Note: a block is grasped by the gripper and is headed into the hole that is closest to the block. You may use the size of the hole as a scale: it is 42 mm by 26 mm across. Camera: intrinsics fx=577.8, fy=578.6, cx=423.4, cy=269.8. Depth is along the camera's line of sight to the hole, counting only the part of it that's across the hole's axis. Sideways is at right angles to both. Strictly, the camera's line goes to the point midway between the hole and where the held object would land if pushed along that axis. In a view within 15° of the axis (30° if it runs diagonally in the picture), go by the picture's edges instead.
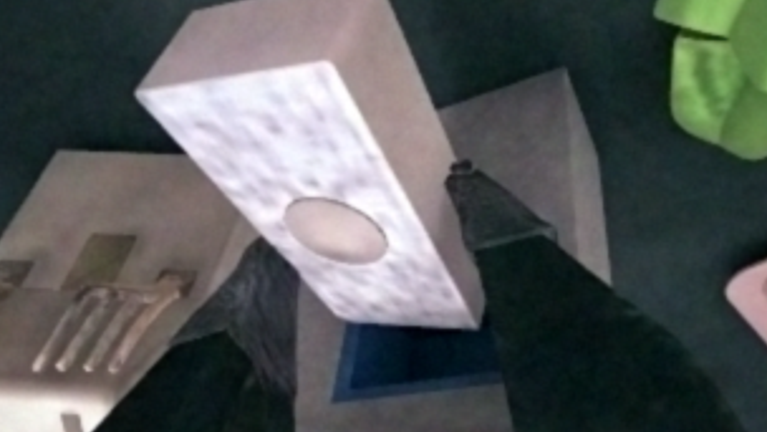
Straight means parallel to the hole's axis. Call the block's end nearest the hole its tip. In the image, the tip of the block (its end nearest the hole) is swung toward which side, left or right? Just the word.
left
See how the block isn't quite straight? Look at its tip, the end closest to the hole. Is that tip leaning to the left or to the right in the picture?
Left
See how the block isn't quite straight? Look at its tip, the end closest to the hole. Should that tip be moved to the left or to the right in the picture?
Right
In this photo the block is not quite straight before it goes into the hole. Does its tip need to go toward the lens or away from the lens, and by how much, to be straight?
Toward the lens, 5.6°
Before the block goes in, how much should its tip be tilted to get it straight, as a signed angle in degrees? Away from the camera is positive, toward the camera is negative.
-5.6°
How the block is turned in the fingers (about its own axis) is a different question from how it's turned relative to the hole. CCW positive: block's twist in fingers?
-20.3°
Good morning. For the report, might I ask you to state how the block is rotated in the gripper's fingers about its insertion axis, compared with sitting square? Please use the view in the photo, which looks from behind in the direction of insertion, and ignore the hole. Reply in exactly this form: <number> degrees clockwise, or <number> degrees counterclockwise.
20.3 degrees clockwise
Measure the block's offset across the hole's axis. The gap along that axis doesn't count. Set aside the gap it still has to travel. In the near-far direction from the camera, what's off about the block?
It's too far from the camera.
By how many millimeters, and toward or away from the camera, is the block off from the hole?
10 mm away from the camera.
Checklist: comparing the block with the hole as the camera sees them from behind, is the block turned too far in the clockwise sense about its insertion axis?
Yes
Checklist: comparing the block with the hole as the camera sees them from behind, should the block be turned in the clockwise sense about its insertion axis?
No
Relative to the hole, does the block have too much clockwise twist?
Yes.
